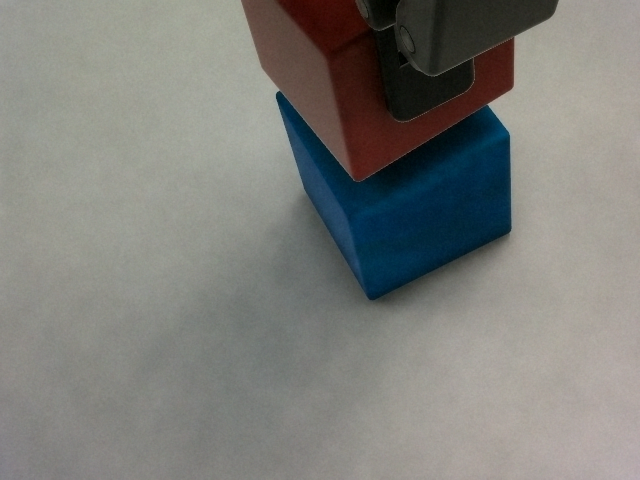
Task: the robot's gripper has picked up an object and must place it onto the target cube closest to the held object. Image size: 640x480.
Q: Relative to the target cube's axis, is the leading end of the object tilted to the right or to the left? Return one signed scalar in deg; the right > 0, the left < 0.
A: -1
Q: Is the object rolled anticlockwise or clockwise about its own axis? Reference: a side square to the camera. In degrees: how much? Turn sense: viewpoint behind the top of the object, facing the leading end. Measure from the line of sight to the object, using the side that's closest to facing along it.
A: Anticlockwise, 27°
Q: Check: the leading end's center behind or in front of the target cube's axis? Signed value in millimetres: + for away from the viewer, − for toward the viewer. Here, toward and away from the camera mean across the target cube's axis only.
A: 0.2
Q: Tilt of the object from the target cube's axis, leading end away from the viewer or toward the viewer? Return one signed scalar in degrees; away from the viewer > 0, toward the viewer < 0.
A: 1
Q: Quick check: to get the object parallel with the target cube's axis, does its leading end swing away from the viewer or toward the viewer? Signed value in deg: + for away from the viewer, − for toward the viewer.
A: -1
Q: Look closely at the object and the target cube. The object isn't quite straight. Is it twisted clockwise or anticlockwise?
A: anticlockwise
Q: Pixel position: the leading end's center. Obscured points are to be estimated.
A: (384, 78)
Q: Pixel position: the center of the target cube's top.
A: (387, 111)
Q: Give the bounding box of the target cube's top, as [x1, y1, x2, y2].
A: [272, 19, 512, 214]
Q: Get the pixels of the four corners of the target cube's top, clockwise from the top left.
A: (272, 91), (424, 19), (512, 133), (346, 214)
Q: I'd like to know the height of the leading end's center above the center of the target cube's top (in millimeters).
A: 13.5 mm
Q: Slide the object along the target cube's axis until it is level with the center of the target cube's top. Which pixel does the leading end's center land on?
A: (389, 110)
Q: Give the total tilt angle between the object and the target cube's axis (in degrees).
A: 1°
